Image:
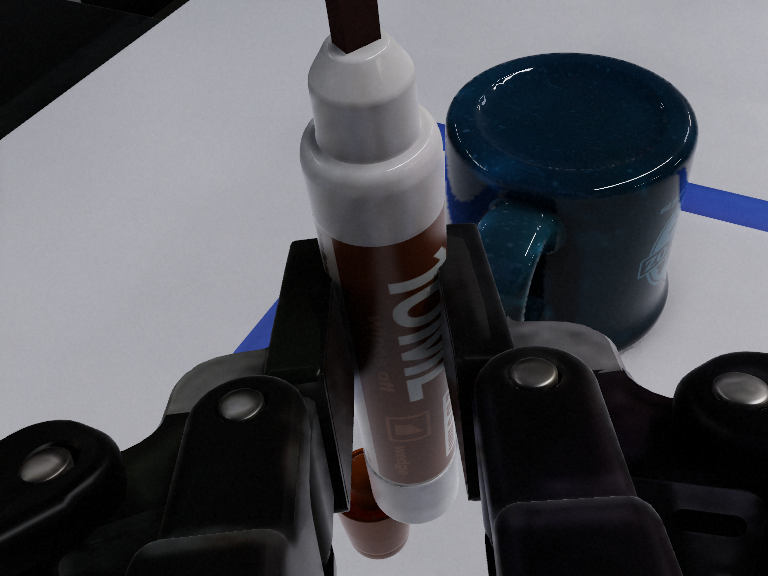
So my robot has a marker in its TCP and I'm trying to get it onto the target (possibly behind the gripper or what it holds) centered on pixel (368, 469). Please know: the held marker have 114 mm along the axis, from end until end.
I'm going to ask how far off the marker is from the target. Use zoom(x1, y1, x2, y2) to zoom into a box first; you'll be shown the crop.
zoom(310, 350, 530, 570)
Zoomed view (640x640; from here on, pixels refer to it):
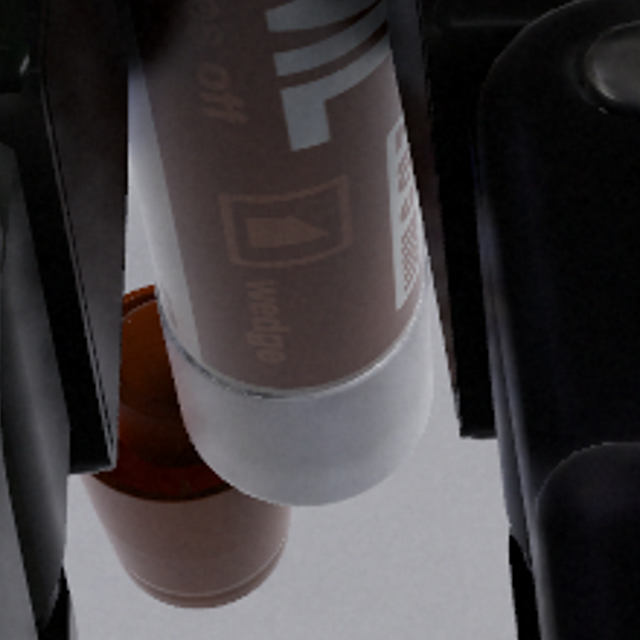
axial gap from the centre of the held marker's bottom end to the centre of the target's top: 0.4 cm
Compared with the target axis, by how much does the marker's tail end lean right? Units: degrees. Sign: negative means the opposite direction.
-1.2
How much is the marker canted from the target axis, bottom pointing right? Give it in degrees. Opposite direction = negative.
1.2
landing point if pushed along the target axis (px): (308, 415)
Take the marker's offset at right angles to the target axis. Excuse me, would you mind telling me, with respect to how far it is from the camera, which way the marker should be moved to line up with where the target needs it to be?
Farther from the camera
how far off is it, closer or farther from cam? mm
closer, 7 mm
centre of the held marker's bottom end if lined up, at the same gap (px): (166, 320)
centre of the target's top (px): (170, 348)
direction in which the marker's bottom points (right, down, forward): [0.09, 0.64, 0.76]
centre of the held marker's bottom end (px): (306, 388)
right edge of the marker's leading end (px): (431, 369)
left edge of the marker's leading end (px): (180, 407)
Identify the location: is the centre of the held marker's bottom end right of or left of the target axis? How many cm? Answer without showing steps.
right, 0.9 cm
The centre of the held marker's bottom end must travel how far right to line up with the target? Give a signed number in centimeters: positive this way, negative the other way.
-0.9
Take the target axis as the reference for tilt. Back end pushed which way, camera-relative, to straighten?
Away from the camera.
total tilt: 3.8°
